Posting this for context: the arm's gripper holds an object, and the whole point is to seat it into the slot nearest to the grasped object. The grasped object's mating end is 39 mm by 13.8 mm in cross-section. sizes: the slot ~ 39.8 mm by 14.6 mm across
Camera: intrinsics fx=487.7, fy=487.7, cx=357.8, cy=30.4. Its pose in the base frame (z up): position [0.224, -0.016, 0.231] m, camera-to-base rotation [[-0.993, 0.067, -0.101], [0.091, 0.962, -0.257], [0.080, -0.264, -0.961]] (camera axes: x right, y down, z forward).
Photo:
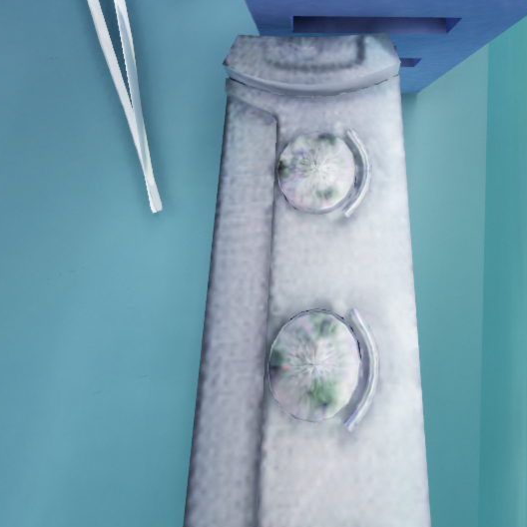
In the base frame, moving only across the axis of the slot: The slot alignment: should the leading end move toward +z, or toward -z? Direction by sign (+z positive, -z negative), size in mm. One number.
0.0
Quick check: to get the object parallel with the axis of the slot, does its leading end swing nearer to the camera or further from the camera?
nearer
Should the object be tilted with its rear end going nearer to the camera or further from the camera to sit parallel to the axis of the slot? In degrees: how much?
12° further
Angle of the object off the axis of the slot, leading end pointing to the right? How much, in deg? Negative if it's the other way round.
0
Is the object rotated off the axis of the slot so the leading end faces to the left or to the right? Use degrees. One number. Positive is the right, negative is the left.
0
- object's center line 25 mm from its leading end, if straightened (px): (313, 155)
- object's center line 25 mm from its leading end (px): (312, 151)
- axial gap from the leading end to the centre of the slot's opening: 5.3 mm
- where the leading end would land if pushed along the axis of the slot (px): (314, 25)
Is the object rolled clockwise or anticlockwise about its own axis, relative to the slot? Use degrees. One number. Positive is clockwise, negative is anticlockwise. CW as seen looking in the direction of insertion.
-3
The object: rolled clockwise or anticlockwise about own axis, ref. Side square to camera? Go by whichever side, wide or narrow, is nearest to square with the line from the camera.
anticlockwise
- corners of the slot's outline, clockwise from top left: (289, 15), (462, 17), (446, 33), (292, 32)
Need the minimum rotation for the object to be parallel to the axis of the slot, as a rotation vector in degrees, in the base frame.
[-12, 1, 0]
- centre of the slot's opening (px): (373, 25)
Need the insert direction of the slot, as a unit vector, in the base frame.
[-0.08, -1.00, 0.00]
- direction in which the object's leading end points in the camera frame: [-0.03, -0.89, 0.46]
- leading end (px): (314, 46)
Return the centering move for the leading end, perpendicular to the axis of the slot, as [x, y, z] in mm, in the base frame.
[-14.3, 1.1, 0.0]
